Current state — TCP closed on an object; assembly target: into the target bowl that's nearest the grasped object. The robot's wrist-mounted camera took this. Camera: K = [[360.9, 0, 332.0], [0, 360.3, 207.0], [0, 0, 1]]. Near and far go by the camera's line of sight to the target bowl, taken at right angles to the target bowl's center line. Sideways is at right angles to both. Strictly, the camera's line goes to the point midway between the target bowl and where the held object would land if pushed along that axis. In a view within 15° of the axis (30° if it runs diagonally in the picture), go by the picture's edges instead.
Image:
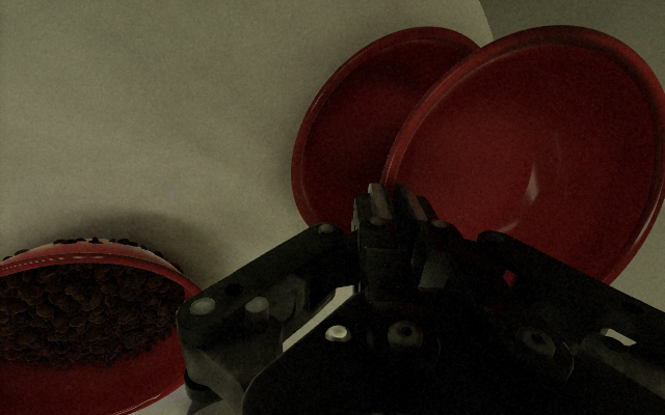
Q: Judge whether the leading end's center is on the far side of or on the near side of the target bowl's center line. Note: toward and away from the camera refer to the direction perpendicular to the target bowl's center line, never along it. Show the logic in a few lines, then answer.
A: Leading end at [471, 176], target bowl at [405, 158]
Gap along the axis ≈ 33.8 mm
Pushed straight in, it lands at [438, 154]
Its miss has a component of 24.5 px to the far side
Scale that way ≈ 0.98 px/mm
Offset = 24.5 / 0.98 = 25.0 mm
So: Far side

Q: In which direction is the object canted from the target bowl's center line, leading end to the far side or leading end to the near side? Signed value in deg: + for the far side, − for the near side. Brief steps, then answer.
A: If it were straight, the object would be seen about 54° from end-on
It's seen about 35° from end-on
Its rear end leans 54 - 35 = 19° to the near side, so its leading end points to the far side
So: 19

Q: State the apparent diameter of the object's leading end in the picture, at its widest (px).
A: 146 px

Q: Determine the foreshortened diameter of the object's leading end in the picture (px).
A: 121 px

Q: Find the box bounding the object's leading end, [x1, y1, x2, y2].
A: [404, 103, 534, 241]

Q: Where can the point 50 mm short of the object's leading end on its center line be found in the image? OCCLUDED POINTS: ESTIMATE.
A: [522, 200]

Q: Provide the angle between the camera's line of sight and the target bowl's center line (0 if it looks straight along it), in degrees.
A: 45°

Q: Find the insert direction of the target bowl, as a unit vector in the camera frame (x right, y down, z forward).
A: [-0.40, -0.54, 0.74]

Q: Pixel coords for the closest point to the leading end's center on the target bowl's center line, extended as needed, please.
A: [435, 181]

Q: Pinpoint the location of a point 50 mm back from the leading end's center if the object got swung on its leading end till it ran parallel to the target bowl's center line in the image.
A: [533, 220]
